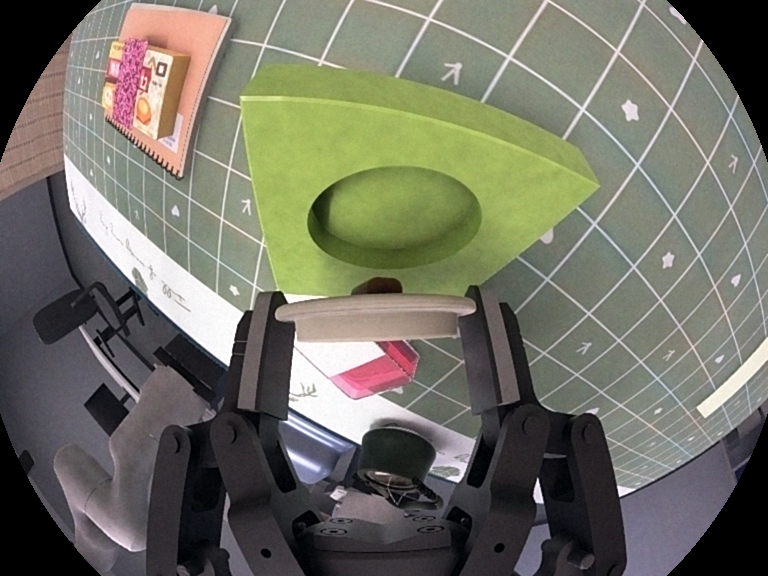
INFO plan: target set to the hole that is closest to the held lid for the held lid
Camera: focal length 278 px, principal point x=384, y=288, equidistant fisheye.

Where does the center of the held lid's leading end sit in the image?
x=374, y=282

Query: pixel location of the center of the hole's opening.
x=395, y=230

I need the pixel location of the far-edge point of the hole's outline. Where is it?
x=394, y=269

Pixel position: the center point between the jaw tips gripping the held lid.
x=375, y=308

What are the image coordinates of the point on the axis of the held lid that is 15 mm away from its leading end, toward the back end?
x=376, y=330

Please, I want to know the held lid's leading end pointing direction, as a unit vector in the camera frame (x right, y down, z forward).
[-0.04, -0.98, 0.18]

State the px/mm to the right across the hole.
2.8

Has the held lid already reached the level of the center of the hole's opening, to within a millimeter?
no

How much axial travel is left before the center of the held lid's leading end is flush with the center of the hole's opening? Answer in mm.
21.5 mm

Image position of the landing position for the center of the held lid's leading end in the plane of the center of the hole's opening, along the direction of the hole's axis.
x=373, y=225

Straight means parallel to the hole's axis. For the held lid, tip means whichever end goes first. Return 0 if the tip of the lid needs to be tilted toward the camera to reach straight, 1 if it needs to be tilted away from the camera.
1

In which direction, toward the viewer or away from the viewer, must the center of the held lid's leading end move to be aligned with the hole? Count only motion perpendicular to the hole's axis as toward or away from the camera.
away

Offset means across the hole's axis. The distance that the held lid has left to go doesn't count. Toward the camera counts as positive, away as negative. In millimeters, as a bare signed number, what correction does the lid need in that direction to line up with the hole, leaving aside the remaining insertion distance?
-3.5

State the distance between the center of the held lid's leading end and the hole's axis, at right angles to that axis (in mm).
8.3 mm
